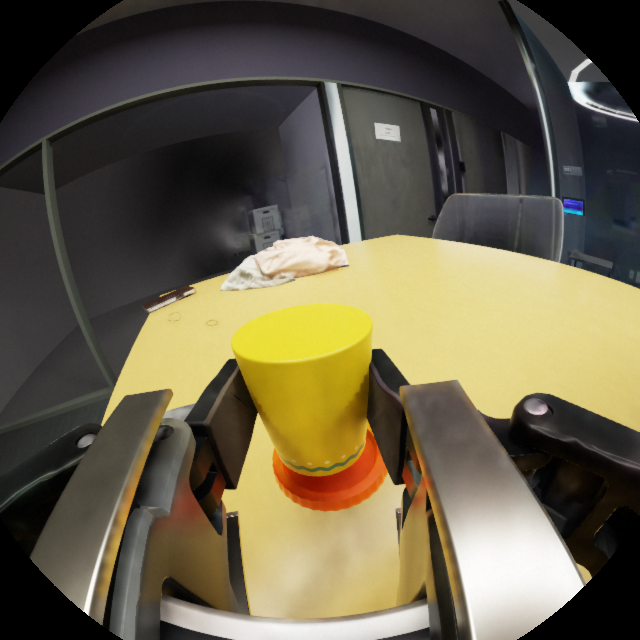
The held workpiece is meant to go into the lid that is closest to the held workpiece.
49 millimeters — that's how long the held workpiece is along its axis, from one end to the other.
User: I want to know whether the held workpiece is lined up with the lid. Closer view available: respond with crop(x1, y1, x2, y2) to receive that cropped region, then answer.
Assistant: crop(200, 280, 470, 550)
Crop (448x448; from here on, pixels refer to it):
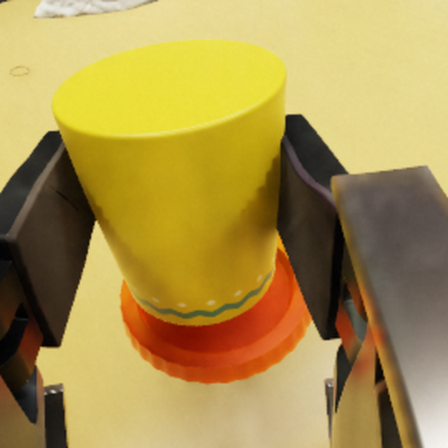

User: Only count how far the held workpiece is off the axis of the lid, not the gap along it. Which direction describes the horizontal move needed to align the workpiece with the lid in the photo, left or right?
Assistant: Right

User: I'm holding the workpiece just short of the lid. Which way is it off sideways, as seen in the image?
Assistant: Left.

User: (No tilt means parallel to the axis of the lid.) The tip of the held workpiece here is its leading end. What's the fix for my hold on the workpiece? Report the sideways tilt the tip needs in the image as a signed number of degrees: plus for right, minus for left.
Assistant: 2°

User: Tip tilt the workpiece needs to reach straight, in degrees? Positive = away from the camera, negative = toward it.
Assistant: +4°

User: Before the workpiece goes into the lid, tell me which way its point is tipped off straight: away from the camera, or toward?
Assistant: Toward
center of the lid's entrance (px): (213, 283)
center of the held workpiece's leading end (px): (200, 268)
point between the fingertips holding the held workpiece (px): (179, 167)
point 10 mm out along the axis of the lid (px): (208, 259)
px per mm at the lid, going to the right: 4.1
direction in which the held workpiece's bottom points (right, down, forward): [0.12, 0.93, 0.35]
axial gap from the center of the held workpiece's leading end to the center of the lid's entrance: 7.8 mm
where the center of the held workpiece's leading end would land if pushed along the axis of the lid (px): (205, 286)
